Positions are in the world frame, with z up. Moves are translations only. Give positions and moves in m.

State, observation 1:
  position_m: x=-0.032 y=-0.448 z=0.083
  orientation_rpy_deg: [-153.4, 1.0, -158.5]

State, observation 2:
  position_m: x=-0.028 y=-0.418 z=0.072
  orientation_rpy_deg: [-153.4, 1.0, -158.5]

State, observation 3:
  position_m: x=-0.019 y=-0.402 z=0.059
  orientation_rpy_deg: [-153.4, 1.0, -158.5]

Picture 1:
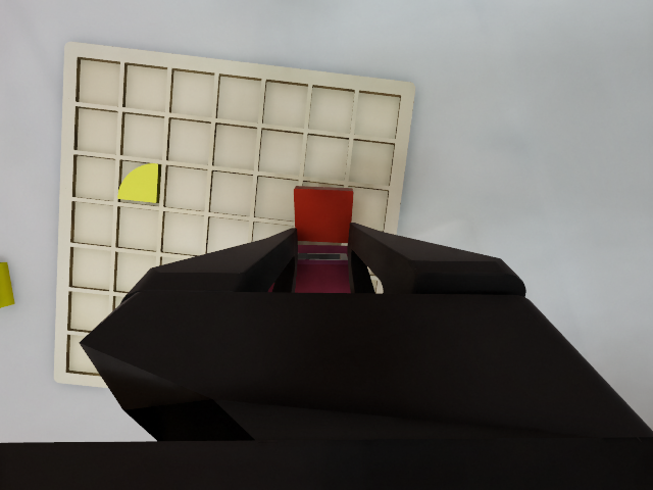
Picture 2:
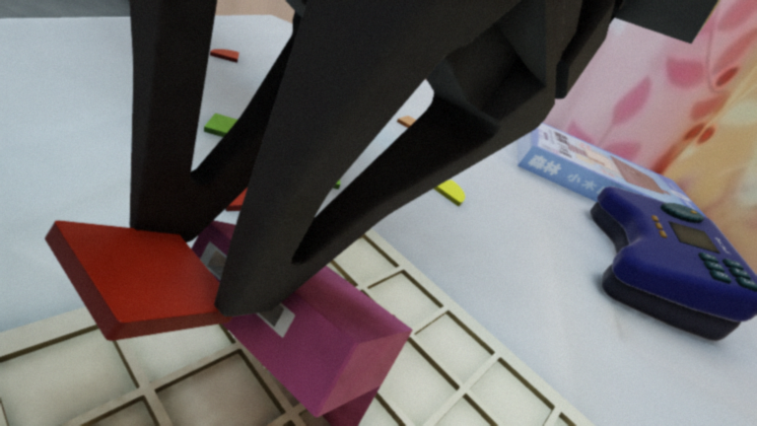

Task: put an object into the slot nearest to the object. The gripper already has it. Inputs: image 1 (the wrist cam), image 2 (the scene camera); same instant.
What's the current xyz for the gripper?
x=-0.019 y=-0.402 z=0.059
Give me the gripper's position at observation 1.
x=-0.032 y=-0.448 z=0.083
